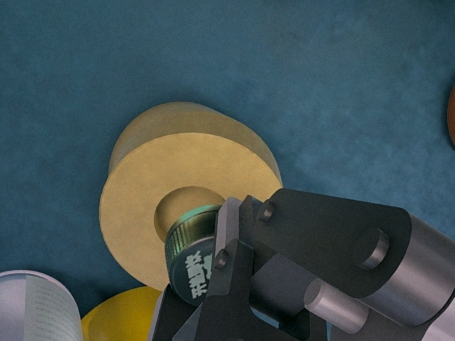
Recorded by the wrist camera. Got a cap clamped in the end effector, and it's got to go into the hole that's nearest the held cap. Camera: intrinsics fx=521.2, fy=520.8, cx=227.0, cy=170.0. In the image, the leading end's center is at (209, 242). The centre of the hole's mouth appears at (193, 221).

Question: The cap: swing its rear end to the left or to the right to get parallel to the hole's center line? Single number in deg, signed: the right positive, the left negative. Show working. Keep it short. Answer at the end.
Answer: Leading end at (209, 242)
10 mm back along its center line: (215, 261)
If it were straight, that would be at (208, 259)
The difference has a component of 6.7 px to the right
At about 3.12 px/mm, that's 6.7 / 3.12 = 2.1 mm
Its rear end leans asin(2.1 / 10) = 12° that way, so its leading end points to the left
Answer: -12
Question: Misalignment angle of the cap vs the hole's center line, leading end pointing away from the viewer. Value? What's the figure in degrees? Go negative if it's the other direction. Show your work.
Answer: Leading end at (209, 242)
10 mm back along its center line: (215, 261)
If it were straight, that would be at (208, 259)
The difference has a component of 1.6 px away from the viewer
At about 2.61 px/mm, that's 1.6 / 2.61 = 0.6 mm
Its rear end leans asin(0.6 / 10) = 3° that way, so its leading end points toward the viewer
Answer: -3
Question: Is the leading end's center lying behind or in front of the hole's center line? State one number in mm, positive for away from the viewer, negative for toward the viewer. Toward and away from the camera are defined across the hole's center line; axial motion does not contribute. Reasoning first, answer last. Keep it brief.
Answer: Leading end at (209, 242), hole at (193, 221)
Gap along the axis ≈ 34.2 mm
Pushed straight in, it lands at (211, 195)
Its miss has a component of 27.1 px toward the viewer
Scale that way ≈ 2.18 px/mm
Offset = 27.1 / 2.18 = 12.4 mm
Answer: -12.4
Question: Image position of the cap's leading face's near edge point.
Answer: (213, 203)
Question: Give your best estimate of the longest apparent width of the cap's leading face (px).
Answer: 91
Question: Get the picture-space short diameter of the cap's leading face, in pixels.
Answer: 72
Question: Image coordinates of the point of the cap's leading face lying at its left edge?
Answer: (164, 245)
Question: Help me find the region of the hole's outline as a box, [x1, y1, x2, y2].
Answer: [153, 186, 233, 255]
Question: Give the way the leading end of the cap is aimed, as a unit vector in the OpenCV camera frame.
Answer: [-0.22, -0.48, 0.85]
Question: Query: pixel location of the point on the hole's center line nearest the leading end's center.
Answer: (188, 271)
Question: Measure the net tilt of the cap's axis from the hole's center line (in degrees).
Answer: 13
